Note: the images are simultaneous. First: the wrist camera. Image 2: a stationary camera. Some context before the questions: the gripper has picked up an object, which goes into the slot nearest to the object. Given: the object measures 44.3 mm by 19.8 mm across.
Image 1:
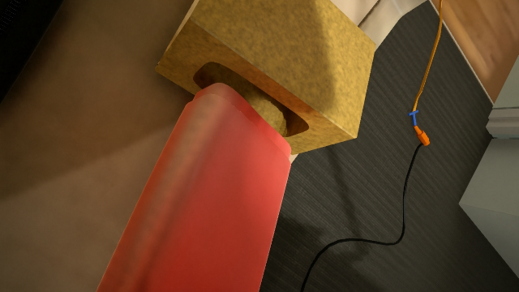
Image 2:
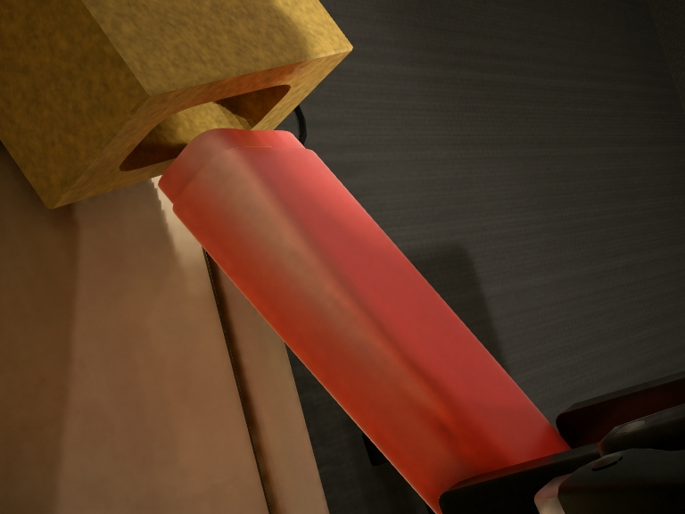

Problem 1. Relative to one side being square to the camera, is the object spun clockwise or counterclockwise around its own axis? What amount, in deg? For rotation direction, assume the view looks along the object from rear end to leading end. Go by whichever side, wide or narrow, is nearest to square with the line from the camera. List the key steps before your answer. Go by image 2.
Across its leading end, its midline runs from [203, 188] to [254, 128]
Square to the camera, that would run from [196, 186] to [260, 131]
So it's rolled about 23° counterclockwise
=> 23° counterclockwise
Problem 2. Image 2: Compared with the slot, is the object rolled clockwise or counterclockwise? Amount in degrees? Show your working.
Across its leading end, its midline runs from [203, 188] to [254, 128]
Matched to the slot, that would run from [208, 187] to [248, 129]
So it's rolled about 13° clockwise
=> 13° clockwise
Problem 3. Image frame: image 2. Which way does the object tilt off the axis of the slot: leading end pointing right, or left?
Left
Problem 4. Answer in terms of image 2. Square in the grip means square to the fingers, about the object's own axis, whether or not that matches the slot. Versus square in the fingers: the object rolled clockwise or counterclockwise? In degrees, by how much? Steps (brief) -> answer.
Across its leading end, its midline runs from [203, 188] to [254, 128]
Square in the fingers, that would run from [211, 186] to [246, 129]
So it's rolled about 18° clockwise
=> 18° clockwise
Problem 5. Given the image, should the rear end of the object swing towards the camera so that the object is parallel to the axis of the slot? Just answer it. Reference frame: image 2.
No
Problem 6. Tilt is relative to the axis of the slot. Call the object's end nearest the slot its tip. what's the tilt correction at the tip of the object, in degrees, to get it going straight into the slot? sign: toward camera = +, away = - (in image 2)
+7°
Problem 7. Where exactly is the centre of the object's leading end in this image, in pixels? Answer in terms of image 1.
[246, 124]
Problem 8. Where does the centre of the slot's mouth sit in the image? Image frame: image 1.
[252, 104]
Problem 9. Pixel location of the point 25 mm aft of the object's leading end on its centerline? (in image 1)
[225, 181]
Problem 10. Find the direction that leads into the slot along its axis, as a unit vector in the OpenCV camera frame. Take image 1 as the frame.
[0.30, -0.86, 0.41]
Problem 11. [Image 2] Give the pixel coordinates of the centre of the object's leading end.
[228, 158]
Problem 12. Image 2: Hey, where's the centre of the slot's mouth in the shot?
[209, 126]
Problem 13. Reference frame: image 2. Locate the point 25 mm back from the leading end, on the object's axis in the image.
[301, 243]
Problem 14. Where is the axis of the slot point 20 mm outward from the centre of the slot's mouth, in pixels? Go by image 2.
[262, 201]
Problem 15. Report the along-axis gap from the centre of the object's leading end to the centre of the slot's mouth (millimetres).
7.7
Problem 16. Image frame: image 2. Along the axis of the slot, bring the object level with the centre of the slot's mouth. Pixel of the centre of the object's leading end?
[208, 130]
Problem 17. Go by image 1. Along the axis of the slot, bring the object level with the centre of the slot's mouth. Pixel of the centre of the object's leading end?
[252, 107]
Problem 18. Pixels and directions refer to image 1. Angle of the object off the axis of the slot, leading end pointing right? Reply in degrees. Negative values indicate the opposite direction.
-1
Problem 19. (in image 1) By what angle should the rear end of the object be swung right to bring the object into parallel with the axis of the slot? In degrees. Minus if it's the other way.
-1
